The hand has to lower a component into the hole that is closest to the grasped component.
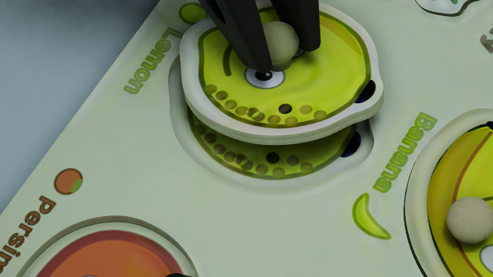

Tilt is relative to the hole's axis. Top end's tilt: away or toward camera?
away
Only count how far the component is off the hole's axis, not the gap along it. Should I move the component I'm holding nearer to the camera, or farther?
I should move it nearer.
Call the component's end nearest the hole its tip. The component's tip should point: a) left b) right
a
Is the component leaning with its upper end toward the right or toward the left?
Its upper end is leaning toward the left.
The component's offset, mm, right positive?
2.9 mm
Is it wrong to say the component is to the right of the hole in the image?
No
